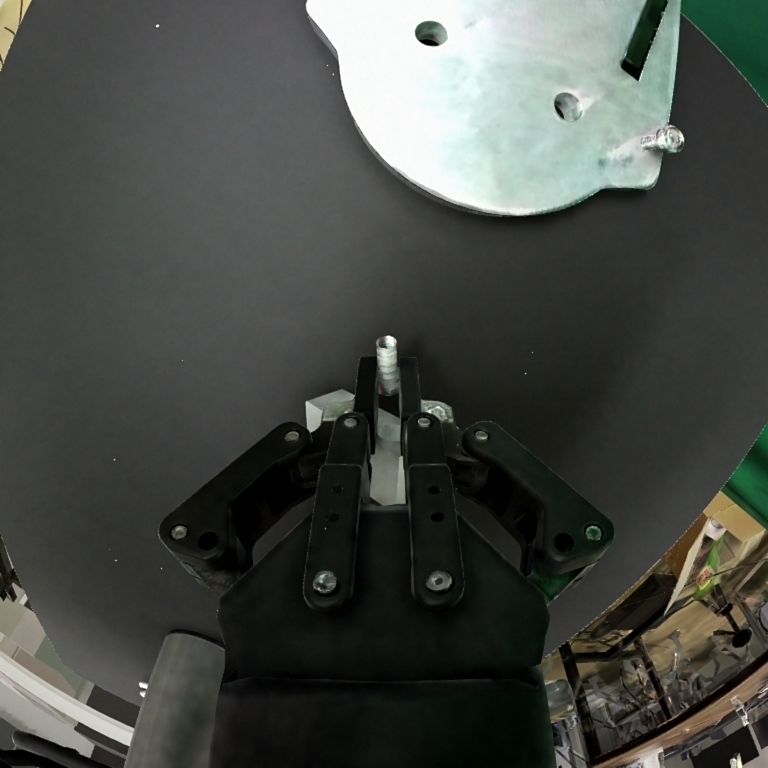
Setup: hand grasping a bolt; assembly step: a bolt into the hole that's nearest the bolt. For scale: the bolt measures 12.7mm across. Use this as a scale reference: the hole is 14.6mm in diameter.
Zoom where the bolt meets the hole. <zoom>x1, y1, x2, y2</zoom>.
<zoom>300, 320, 490, 510</zoom>
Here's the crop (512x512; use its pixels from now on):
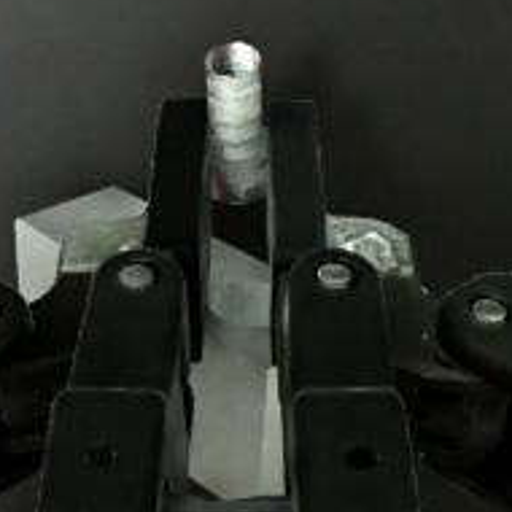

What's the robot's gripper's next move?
Swing the bolt's back end 3° right and 20° away from the camera, pivoting on its leading end. Shift the bolt 3.3 mm right and 2.1 mm towards the camera. Then push it straight in.

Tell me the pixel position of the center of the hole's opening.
(252, 303)

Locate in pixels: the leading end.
(237, 179)

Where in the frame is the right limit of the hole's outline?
(295, 305)

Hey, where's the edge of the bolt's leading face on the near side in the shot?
(237, 207)

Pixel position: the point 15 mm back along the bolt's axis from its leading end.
(234, 108)

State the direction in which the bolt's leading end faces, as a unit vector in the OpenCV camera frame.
[0.04, 0.72, 0.70]

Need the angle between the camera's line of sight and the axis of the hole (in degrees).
59

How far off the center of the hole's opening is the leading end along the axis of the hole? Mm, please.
21.7 mm

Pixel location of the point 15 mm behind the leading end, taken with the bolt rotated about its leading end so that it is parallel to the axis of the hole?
(241, 90)

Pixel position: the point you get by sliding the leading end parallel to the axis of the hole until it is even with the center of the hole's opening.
(232, 295)
